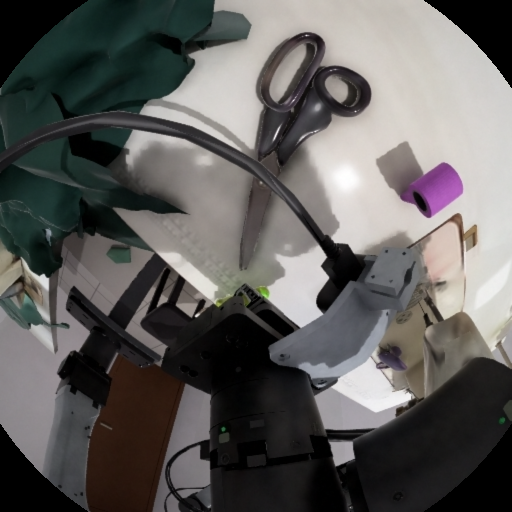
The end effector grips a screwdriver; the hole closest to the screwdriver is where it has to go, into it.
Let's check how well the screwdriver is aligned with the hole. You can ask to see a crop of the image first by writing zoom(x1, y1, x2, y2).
zoom(150, 90, 460, 400)
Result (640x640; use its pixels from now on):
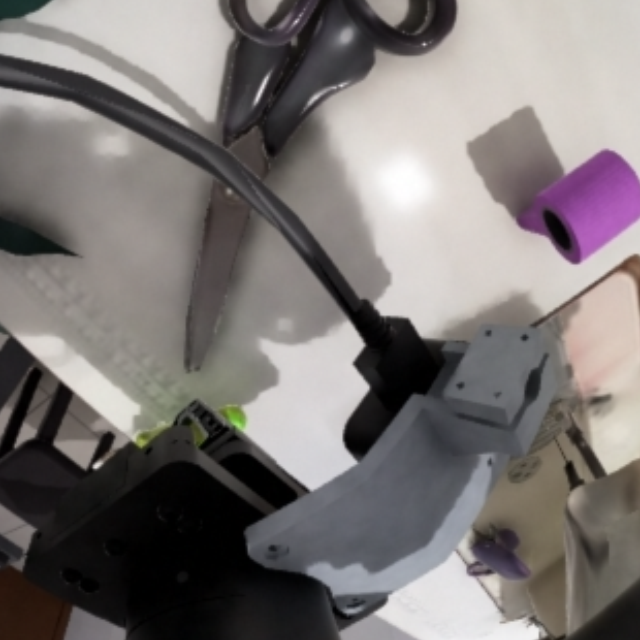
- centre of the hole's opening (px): [557, 230]
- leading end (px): [241, 416]
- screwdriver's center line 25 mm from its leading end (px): [201, 429]
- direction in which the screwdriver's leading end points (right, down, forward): [0.68, -0.34, -0.65]
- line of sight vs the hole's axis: 69°
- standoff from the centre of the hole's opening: 141 mm
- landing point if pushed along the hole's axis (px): [550, 226]
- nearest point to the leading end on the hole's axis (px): [239, 424]
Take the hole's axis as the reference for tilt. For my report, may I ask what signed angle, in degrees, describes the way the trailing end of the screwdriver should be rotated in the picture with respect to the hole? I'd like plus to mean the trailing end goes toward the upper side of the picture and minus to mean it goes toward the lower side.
-9°
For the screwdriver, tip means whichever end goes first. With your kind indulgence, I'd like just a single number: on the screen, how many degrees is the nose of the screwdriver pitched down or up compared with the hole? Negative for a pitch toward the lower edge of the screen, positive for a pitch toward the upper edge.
-9°
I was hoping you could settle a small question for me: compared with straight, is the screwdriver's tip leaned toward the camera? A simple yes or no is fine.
Yes
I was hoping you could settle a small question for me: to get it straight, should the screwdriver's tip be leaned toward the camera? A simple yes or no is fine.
No
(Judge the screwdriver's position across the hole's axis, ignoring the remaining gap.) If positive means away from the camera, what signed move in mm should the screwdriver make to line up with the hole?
-5 mm
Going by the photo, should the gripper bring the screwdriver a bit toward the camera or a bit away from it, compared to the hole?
A bit toward the camera, 5 mm.
